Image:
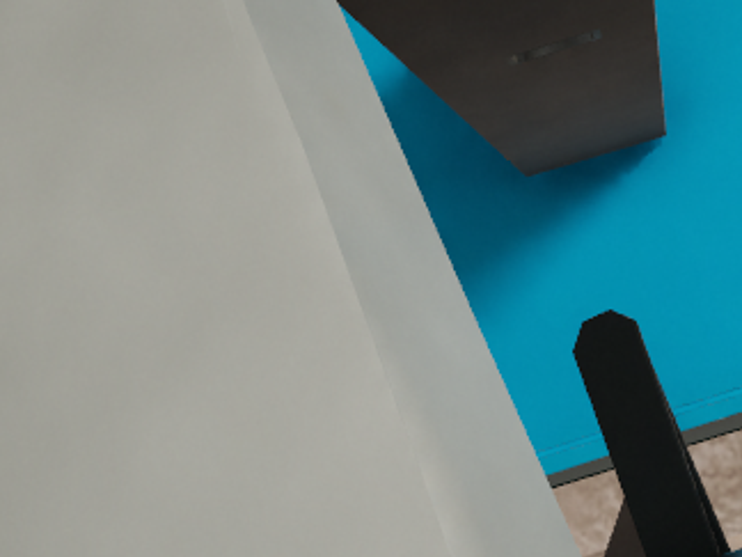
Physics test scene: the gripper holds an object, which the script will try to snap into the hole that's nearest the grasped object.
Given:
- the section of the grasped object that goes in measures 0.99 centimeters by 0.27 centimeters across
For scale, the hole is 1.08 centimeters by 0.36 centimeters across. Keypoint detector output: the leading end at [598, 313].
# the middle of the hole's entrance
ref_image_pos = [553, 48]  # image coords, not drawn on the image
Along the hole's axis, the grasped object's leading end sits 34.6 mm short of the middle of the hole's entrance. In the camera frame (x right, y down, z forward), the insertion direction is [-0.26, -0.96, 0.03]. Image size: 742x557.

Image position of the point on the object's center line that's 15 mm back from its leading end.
[640, 423]
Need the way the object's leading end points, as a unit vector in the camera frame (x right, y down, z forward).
[-0.35, -0.93, 0.15]
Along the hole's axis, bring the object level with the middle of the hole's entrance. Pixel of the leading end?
[527, 55]
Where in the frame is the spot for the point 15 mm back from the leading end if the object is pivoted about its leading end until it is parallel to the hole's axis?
[629, 426]
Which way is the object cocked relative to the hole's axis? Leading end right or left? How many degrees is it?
Left, 6 degrees
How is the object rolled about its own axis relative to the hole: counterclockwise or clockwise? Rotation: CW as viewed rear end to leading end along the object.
Counterclockwise
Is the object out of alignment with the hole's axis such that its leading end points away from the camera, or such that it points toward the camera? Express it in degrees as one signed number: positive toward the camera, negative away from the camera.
-6
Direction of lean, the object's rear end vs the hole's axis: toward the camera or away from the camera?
Toward
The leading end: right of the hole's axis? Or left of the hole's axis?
Left
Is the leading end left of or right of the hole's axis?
Left
